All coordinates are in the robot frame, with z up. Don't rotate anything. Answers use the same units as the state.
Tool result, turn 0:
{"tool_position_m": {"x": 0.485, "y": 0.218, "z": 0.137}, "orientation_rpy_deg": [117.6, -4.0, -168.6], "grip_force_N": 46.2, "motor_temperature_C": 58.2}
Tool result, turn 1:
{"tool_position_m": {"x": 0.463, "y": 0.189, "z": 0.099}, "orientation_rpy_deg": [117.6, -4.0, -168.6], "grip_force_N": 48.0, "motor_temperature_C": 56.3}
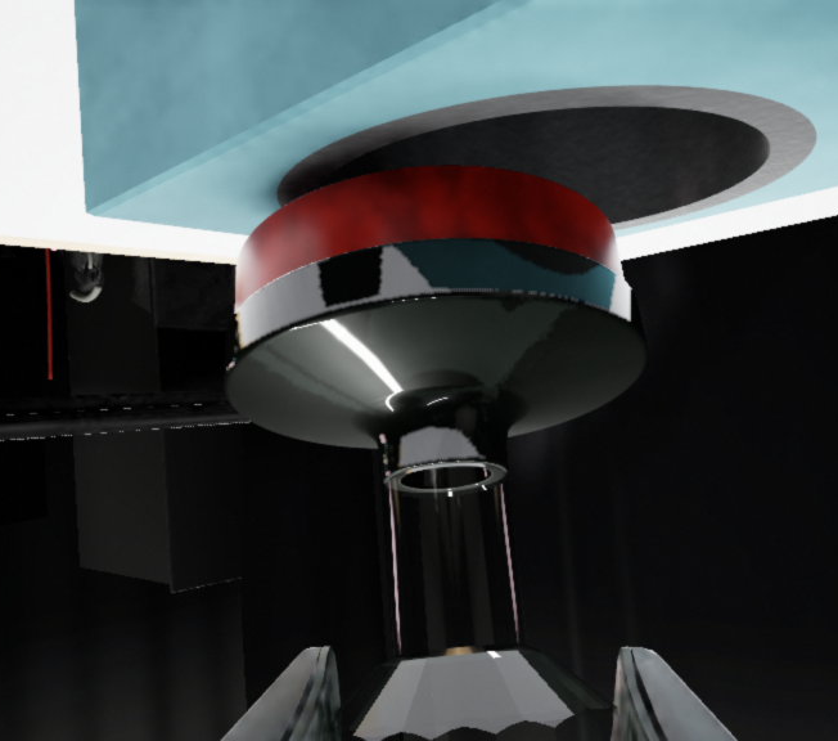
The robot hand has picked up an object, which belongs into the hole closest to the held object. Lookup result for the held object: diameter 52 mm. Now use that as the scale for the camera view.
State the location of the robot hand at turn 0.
{"x": 0.485, "y": 0.218, "z": 0.137}
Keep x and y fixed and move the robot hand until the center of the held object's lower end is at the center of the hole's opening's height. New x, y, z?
{"x": 0.463, "y": 0.189, "z": 0.089}
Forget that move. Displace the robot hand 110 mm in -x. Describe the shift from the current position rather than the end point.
{"x": -0.110, "y": 0.000, "z": 0.000}
